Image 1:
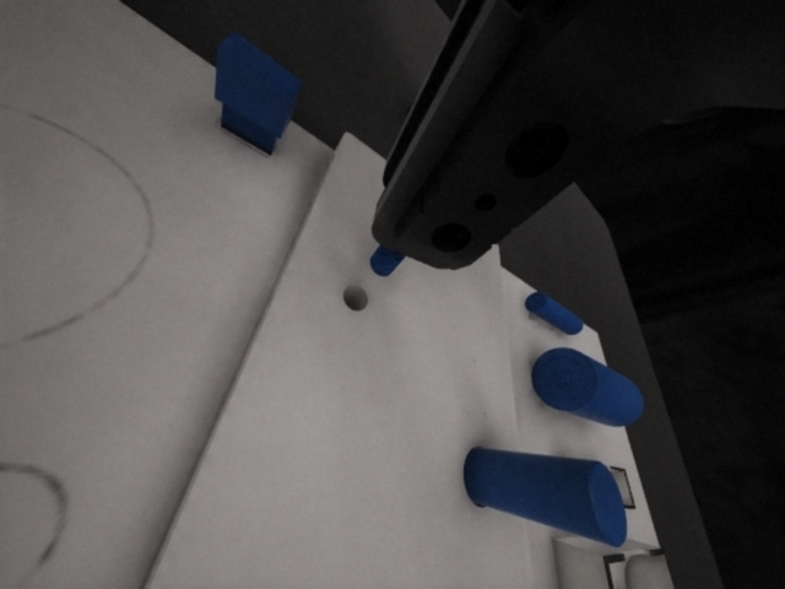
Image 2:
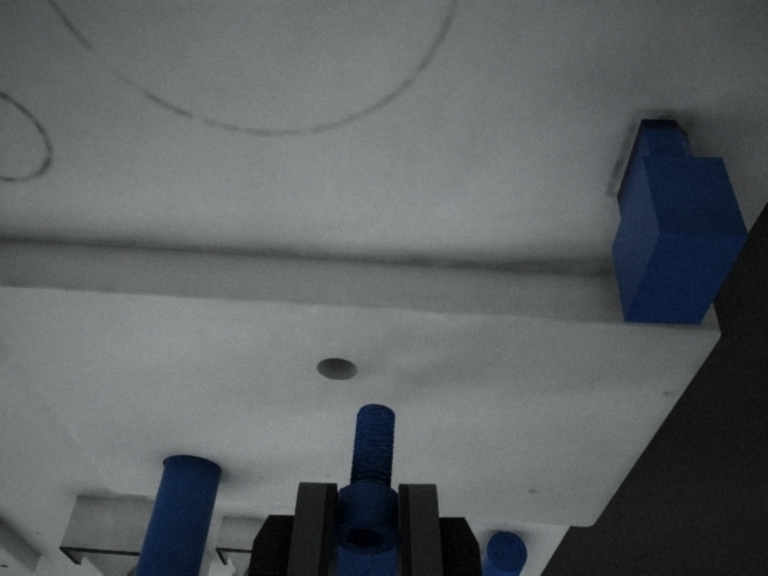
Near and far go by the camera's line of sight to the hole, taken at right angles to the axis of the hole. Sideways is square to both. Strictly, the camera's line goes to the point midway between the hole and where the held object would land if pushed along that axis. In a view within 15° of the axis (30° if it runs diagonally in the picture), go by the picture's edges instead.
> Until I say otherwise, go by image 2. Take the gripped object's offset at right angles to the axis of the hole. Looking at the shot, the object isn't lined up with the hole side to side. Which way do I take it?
Left

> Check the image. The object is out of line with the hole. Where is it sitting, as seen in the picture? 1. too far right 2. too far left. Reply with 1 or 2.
1

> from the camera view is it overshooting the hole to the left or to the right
to the right

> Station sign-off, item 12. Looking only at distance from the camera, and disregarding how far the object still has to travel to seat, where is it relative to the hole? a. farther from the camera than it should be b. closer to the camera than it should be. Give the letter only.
a

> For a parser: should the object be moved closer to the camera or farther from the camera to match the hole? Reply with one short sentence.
It should be moved closer to the camera.

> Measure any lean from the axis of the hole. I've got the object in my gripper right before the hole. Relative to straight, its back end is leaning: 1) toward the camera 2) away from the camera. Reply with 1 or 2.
1
